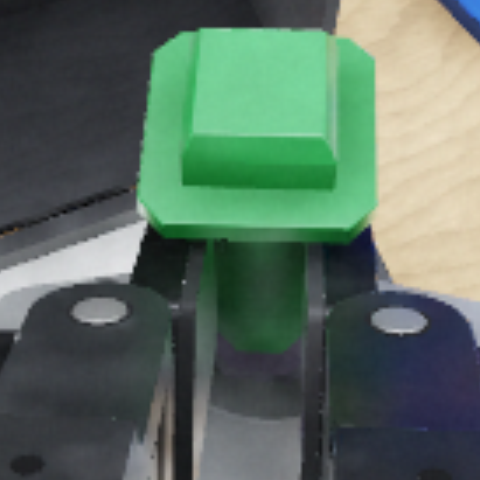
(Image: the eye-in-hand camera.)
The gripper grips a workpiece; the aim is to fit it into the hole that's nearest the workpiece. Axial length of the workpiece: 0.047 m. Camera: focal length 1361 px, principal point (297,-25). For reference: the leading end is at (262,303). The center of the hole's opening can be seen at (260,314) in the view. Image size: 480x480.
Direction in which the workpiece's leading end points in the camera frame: [-0.02, 0.65, 0.76]
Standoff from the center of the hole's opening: 0.25 cm
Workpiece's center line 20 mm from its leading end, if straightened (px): (295,201)
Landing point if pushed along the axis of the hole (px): (258,315)
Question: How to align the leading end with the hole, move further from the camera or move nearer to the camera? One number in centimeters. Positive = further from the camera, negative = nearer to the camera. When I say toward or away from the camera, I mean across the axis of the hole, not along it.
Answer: 0.02
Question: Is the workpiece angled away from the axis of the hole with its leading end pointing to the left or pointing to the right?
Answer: Right
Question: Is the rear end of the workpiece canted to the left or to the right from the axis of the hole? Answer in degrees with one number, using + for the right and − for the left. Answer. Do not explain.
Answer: -8
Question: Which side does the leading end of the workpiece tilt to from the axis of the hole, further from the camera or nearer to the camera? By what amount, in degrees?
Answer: 11° further
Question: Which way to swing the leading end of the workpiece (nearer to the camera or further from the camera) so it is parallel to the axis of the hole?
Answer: Nearer
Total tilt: 14°
